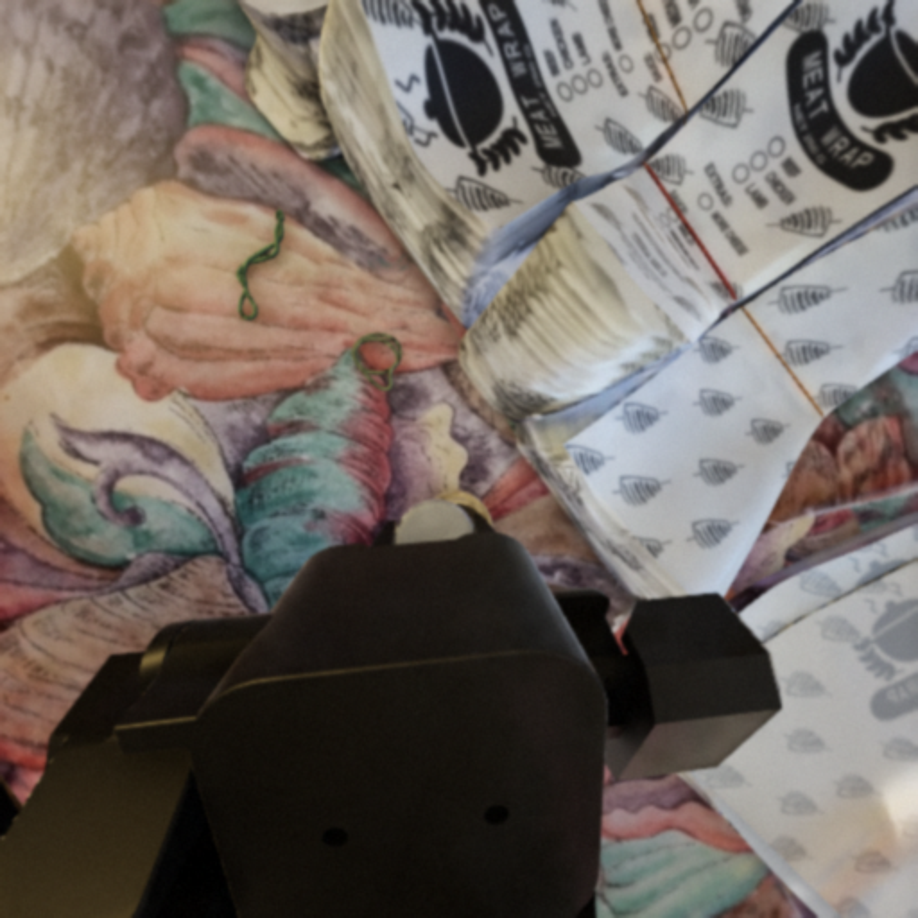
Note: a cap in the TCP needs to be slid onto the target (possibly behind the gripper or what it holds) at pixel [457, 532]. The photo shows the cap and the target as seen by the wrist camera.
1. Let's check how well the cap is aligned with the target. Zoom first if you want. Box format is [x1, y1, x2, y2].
[360, 470, 560, 670]
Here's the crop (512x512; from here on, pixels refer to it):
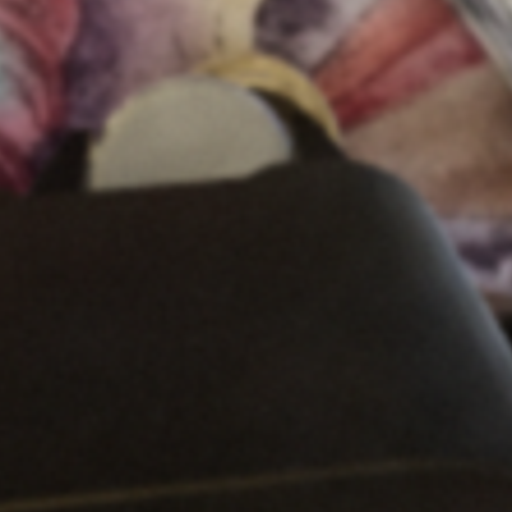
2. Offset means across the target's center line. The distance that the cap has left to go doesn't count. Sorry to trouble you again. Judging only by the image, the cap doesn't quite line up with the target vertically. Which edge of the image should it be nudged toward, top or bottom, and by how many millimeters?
Top, 1.8 mm
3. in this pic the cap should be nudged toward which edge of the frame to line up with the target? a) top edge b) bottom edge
a
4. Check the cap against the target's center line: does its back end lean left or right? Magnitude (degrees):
0 degrees
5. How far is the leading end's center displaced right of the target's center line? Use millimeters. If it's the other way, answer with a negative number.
-10.9
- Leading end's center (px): (193,172)
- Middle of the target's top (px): (248,160)
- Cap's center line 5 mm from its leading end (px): (193,179)
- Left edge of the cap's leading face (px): (92,174)
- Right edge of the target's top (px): (333,158)
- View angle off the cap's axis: 16 degrees
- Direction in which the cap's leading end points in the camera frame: [-0.06, -0.05, 1.00]
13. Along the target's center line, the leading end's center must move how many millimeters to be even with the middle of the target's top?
Can't tell exactly from nearly end-on: about 0 to 15 mm. A look from the side would help.
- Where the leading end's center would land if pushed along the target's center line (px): (193,169)
